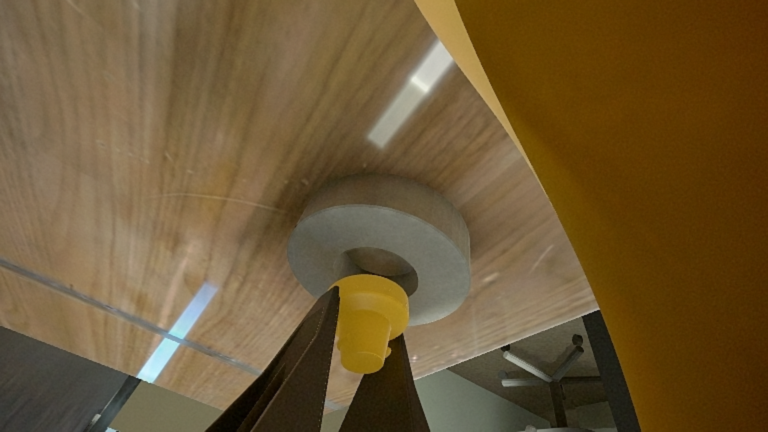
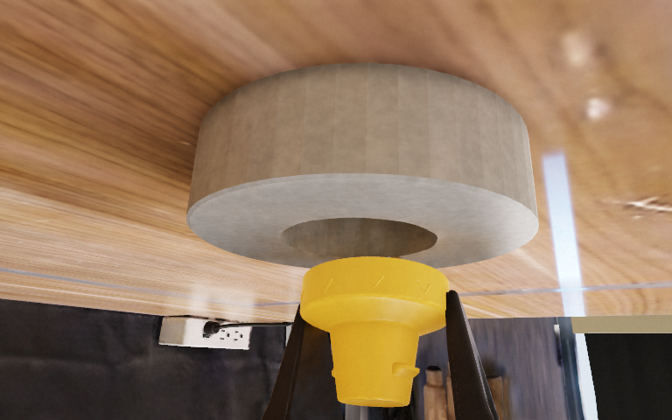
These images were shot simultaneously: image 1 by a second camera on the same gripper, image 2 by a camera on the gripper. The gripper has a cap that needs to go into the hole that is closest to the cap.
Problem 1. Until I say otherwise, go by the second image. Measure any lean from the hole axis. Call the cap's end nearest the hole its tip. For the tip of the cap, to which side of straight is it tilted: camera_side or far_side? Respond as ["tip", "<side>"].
["tip", "far_side"]
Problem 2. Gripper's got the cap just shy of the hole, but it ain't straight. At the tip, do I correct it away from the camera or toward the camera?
Toward
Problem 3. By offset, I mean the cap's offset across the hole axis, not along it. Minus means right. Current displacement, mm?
-4.7 mm
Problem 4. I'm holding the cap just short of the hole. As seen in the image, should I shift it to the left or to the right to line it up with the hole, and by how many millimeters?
To the left, 4.7 mm
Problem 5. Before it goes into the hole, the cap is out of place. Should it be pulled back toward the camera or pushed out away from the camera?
Pulled back
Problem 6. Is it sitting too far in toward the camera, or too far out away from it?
Too far out away from it
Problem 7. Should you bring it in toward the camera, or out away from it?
In toward the camera
